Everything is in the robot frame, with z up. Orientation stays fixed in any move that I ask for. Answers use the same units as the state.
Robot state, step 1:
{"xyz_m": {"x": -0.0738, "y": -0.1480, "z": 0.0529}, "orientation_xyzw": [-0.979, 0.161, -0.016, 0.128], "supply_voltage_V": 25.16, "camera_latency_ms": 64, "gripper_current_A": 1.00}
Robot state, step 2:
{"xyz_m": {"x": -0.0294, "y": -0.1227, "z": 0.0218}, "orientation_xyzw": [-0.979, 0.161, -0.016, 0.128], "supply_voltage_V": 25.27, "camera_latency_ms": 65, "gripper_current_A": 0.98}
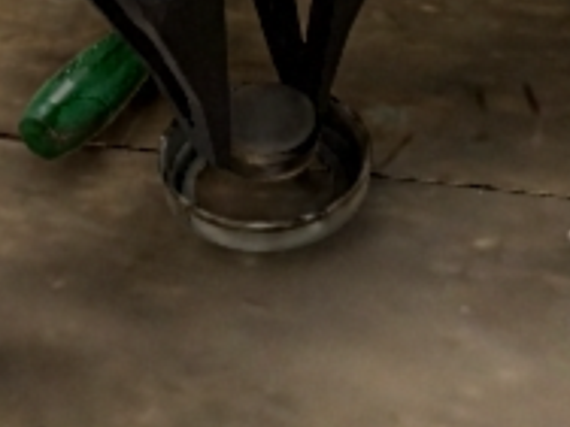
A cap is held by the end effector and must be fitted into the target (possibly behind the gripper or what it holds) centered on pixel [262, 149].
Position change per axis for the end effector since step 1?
{"x": 0.0444, "y": 0.0253, "z": -0.0311}
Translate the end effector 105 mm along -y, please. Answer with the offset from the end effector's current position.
{"x": 0.0000, "y": -0.1050, "z": 0.0000}
